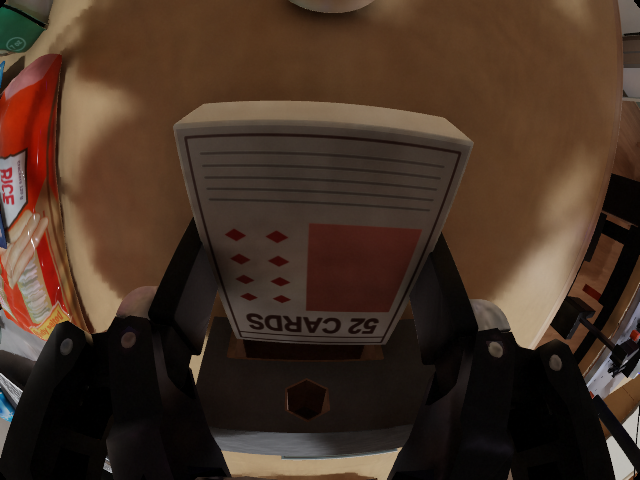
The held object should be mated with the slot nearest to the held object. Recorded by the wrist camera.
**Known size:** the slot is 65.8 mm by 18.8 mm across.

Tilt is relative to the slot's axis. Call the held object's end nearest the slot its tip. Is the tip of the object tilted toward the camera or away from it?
away
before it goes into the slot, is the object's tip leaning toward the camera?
no
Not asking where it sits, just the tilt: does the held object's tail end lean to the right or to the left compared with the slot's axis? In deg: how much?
left, 1°
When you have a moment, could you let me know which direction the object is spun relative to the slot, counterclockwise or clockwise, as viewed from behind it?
Clockwise
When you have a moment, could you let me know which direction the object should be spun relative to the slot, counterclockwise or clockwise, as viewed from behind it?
Counterclockwise
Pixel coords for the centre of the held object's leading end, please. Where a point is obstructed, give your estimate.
x=311, y=326
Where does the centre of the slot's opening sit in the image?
x=305, y=343
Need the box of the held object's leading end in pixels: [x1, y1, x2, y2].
[235, 305, 386, 345]
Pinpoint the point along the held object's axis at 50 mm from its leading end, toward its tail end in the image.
x=317, y=243
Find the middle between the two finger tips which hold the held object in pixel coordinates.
x=317, y=233
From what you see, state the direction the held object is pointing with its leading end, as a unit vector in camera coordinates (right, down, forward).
[-0.05, 0.74, 0.67]
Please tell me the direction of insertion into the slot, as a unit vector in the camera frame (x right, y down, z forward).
[-0.07, 0.84, 0.54]
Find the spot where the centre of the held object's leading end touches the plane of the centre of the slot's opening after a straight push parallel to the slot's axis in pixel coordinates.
x=310, y=343
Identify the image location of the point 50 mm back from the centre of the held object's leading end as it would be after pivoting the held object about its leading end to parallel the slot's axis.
x=320, y=228
